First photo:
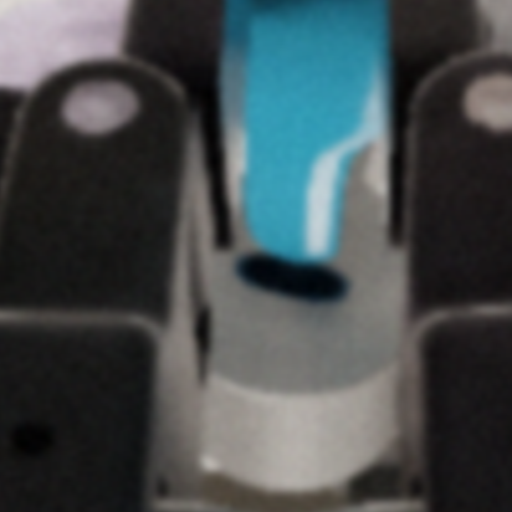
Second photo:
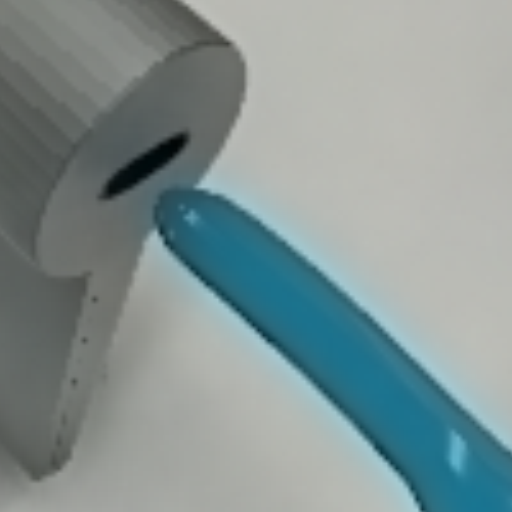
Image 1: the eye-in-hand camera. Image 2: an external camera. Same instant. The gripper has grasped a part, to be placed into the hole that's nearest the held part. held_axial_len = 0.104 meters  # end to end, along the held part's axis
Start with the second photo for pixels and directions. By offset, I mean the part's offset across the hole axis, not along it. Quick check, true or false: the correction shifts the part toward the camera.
True

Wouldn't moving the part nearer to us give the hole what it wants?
Yes

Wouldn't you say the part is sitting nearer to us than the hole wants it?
No

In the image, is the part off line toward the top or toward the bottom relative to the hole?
Toward the bottom

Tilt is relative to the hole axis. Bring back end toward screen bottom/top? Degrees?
Toward screen bottom, 2°

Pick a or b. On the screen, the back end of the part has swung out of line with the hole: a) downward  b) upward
b

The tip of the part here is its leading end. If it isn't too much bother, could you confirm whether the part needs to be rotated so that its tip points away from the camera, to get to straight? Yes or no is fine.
No

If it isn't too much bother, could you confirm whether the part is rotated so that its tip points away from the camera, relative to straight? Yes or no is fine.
Yes

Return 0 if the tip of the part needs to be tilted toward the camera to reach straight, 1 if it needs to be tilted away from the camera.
0
